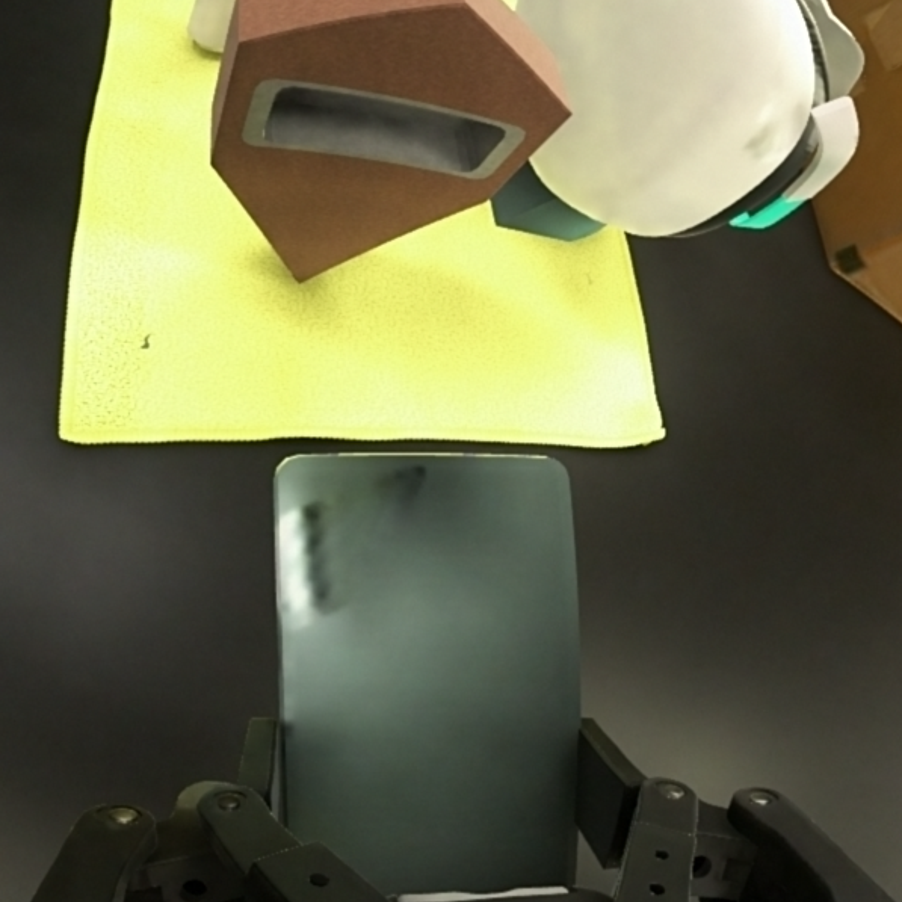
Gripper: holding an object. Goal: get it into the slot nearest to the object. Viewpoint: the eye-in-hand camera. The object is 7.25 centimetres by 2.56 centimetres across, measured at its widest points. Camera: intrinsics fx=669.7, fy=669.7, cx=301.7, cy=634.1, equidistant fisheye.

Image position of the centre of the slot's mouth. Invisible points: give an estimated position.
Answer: (386, 130)

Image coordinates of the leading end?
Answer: (419, 463)

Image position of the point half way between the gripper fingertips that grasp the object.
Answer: (424, 733)

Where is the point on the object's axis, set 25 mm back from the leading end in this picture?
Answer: (425, 561)

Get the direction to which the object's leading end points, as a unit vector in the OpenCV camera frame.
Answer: [-0.03, -1.00, 0.02]

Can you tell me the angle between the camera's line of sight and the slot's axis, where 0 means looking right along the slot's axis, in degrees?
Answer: 49.9 degrees

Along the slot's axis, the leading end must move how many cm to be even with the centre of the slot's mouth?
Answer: 11.68 cm

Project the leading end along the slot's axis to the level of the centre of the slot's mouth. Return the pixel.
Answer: (382, 106)

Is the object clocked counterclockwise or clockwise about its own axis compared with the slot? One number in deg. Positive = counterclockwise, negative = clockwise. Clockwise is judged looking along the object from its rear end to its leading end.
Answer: 13.5

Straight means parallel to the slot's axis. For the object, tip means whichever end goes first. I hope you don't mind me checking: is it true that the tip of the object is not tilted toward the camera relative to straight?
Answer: Yes

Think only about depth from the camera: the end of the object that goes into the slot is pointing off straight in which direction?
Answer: Away from the camera

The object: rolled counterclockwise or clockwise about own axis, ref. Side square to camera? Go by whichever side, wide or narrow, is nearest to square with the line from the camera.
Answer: Clockwise

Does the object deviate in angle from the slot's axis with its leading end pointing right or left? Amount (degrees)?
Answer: Right, 0.1 degrees

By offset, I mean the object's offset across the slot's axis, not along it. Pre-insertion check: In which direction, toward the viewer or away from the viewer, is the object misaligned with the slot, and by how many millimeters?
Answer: Toward the viewer, 12.7 mm

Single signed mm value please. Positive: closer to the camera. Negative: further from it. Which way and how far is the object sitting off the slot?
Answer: 12.7
